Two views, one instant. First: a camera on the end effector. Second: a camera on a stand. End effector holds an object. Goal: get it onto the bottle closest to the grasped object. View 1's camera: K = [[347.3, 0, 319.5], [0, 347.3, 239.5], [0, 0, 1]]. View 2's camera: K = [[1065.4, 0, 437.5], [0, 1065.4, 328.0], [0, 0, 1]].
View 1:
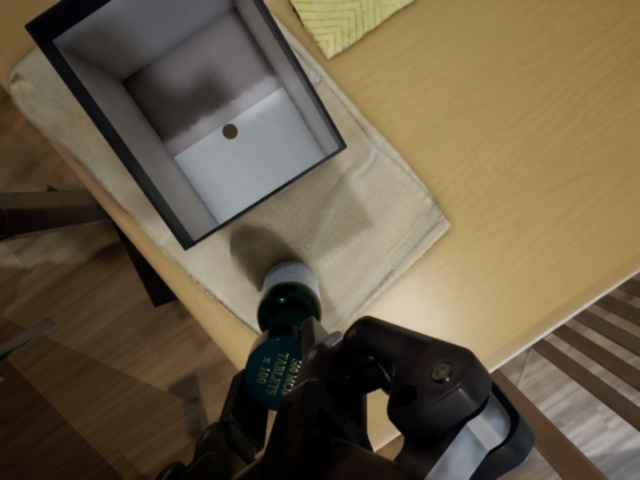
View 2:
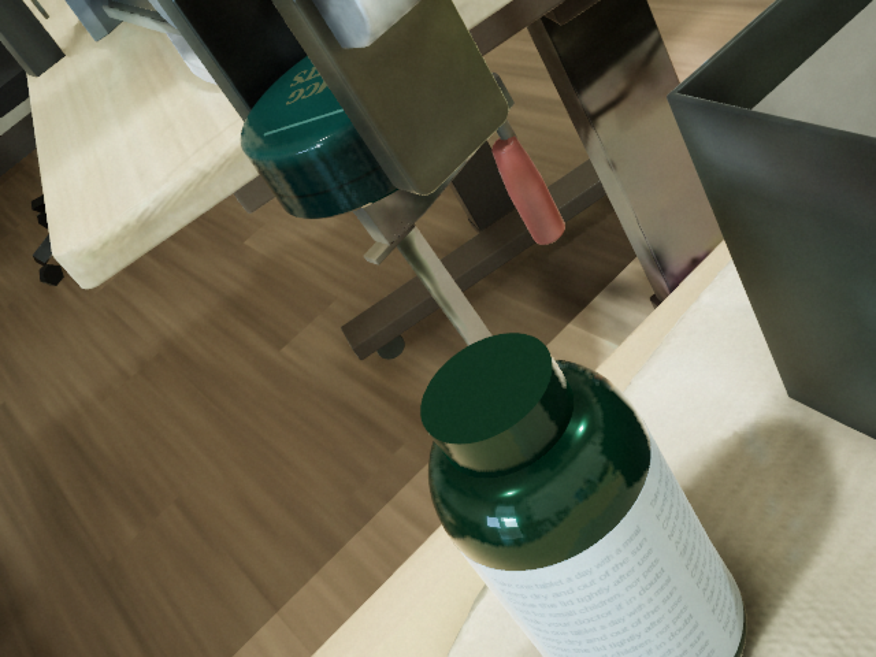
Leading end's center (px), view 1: (287, 361)
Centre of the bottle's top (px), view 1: (289, 328)
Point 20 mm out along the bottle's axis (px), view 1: (288, 341)
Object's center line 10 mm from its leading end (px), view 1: (286, 371)
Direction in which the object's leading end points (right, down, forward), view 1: [-0.05, -0.17, 0.98]
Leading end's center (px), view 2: (378, 144)
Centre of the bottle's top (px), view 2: (484, 386)
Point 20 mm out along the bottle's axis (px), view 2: (440, 320)
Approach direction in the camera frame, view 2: [0.46, 0.68, 0.57]
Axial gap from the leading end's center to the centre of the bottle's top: 60 mm
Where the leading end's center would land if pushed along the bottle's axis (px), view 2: (521, 372)
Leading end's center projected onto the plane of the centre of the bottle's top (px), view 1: (289, 316)
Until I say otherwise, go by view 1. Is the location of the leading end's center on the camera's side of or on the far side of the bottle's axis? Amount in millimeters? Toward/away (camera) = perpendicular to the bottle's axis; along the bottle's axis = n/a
8 mm to the camera's side
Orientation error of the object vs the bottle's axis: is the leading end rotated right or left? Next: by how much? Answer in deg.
1° right
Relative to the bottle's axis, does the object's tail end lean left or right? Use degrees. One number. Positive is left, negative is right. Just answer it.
+1
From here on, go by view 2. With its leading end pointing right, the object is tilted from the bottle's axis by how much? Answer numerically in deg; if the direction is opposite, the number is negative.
0
